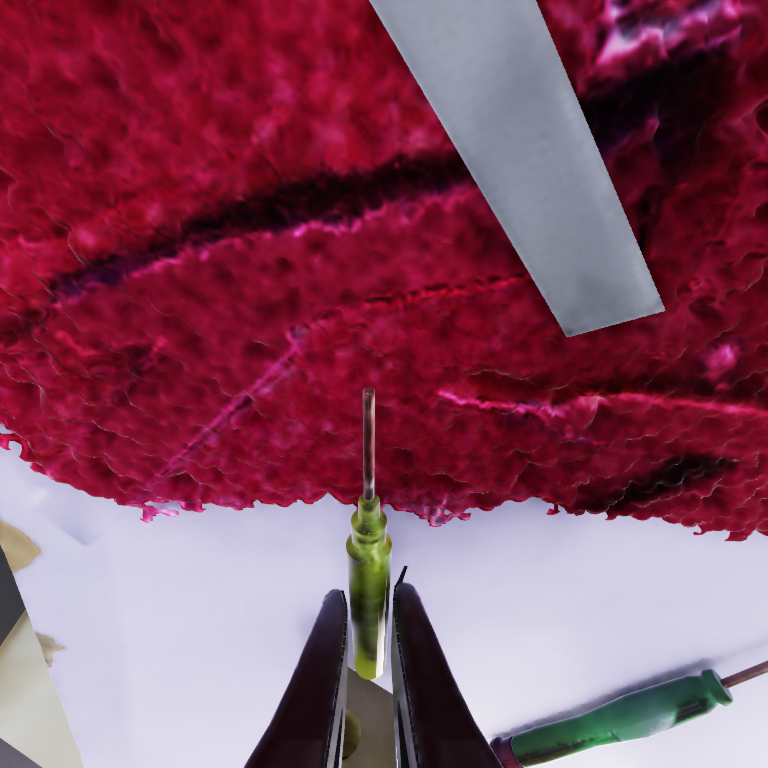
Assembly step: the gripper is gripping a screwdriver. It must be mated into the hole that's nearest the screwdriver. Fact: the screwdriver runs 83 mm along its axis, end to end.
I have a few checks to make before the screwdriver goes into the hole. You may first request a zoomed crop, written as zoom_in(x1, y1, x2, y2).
zoom_in(280, 518, 530, 768)
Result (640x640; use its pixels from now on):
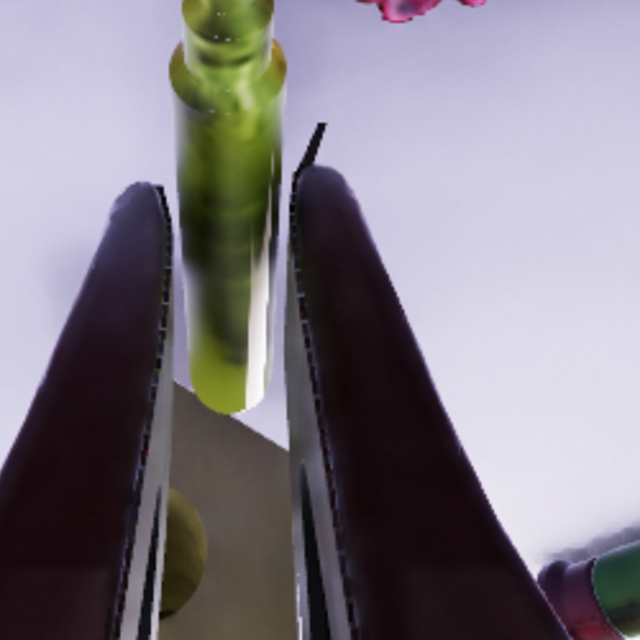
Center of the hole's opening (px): [147, 552]
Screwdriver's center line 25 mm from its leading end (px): [229, 230]
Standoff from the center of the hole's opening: 19.3 mm
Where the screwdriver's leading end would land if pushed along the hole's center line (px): [233, 458]
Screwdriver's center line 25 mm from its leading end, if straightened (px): [227, 230]
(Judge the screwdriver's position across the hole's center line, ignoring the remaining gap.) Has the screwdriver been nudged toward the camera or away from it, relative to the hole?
Away from it
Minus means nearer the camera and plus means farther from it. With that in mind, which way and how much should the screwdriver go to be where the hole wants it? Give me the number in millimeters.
-7.0 mm
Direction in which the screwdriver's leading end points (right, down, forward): [-0.01, 0.84, 0.55]
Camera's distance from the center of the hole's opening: 14.5 cm
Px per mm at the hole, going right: 10.1
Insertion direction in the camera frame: [0.00, 0.84, 0.55]
